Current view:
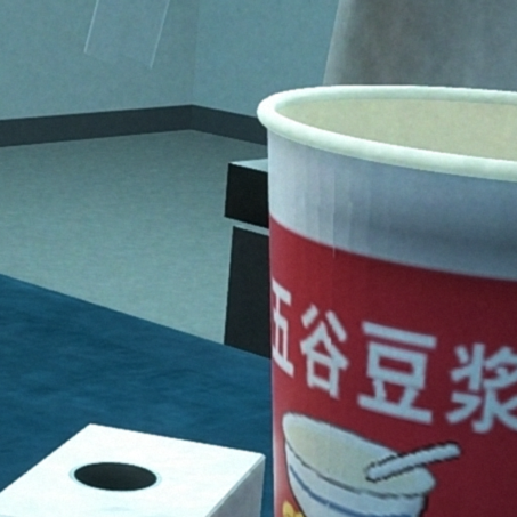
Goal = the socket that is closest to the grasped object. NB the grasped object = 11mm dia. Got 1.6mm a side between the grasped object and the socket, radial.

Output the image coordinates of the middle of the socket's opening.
[115, 476]

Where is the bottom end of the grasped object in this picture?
[117, 59]

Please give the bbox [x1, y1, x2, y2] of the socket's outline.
[73, 462, 157, 491]

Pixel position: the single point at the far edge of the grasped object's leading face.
[118, 54]

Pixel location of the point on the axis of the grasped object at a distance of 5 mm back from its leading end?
[125, 29]

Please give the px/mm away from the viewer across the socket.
2.0

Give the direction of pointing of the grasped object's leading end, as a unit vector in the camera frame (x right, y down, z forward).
[-0.26, 0.92, 0.29]

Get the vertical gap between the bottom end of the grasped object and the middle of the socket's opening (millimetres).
71 mm

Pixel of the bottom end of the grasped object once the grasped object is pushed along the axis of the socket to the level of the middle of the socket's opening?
[92, 480]

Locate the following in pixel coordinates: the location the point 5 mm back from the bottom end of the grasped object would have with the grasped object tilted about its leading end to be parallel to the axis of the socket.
[119, 28]

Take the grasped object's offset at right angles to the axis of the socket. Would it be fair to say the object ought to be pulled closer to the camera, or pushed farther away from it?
pushed

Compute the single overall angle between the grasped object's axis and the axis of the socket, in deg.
11 degrees
